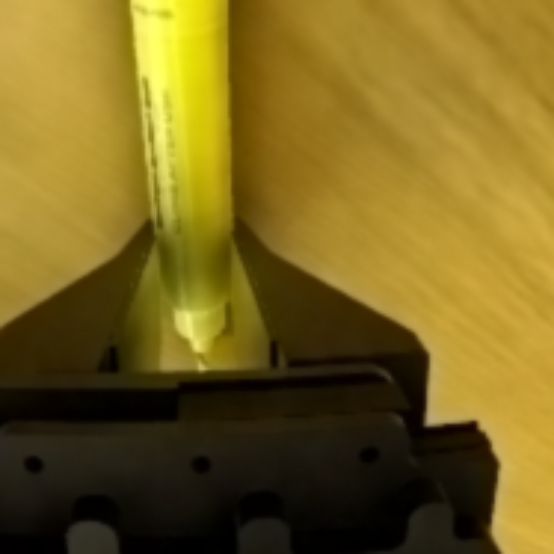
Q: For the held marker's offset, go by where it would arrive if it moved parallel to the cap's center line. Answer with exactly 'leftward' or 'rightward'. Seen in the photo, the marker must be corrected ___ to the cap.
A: rightward
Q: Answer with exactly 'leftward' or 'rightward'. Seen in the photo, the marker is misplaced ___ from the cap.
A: leftward
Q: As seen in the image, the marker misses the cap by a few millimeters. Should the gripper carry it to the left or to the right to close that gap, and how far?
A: To the right, 6.4 mm
